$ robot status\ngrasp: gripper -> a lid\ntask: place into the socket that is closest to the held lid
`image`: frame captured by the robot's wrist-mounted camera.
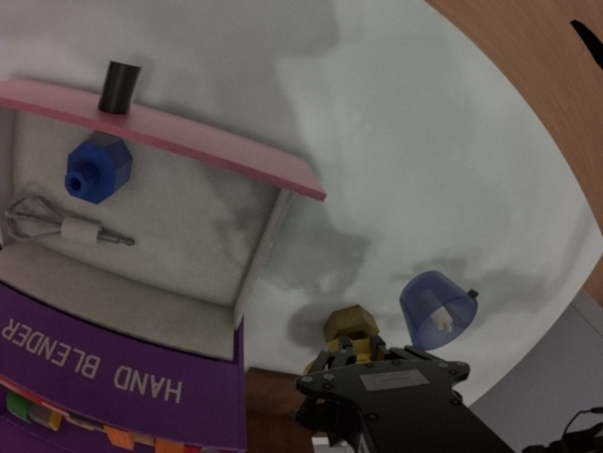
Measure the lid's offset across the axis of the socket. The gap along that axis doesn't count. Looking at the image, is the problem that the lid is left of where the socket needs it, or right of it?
It's left of it.

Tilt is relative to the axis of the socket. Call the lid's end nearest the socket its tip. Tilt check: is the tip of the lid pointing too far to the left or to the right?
right

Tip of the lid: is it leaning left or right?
Right.

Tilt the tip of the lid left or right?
Left
